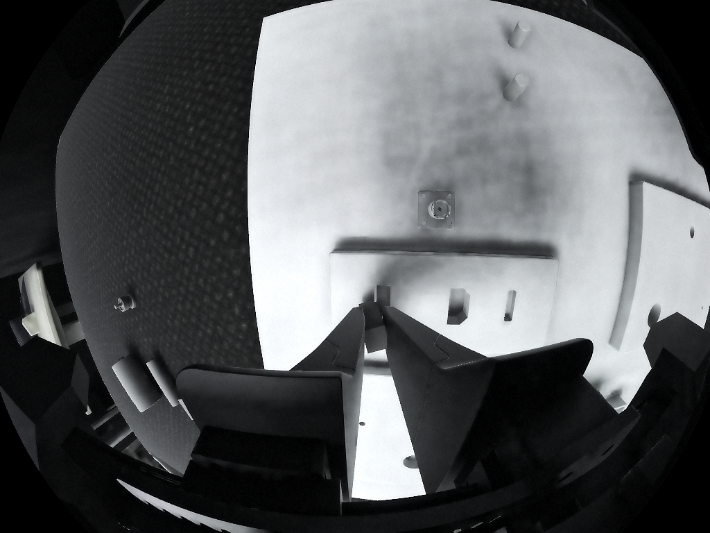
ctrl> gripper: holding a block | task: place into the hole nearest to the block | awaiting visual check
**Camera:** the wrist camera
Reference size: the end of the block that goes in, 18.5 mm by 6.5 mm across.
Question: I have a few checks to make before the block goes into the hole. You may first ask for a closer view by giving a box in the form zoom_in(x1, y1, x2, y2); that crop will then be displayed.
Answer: zoom_in(310, 270, 440, 400)
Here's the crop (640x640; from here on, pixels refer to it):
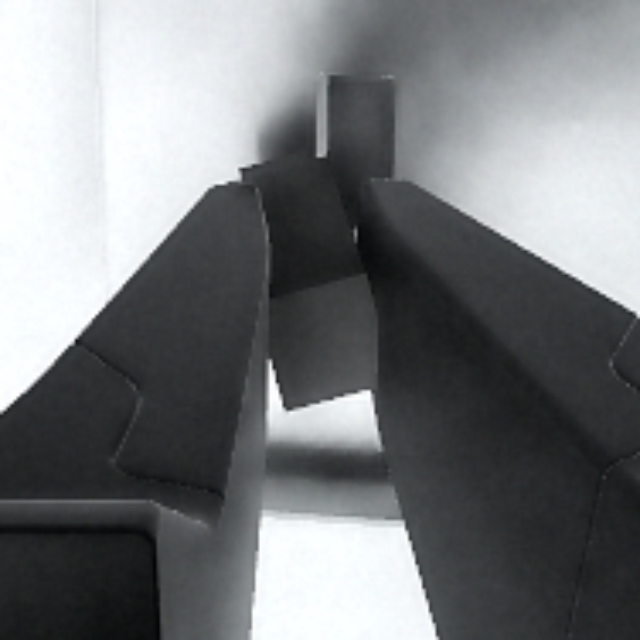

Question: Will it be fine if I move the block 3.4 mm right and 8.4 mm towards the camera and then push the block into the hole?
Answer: No. Swing the block's tail end 11 degrees left and 9 degrees away from the camera, pivoting on its leading end. Roll it 15 degrees clockwise, as seen from its tail end. Then make that move, and slide it straight in.

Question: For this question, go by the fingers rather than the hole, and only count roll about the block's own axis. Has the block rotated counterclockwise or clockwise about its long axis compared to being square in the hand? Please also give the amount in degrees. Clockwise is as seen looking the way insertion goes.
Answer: counterclockwise, 14 degrees
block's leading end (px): (294, 248)
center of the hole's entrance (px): (354, 173)
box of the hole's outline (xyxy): [314, 74, 395, 267]
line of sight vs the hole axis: 20 degrees
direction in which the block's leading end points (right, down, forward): [-0.04, -0.09, 1.00]
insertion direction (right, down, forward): [0.19, -0.19, 0.96]
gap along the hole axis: 2.5 mm
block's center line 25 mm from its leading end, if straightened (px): (251, 367)
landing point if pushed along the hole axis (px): (297, 239)
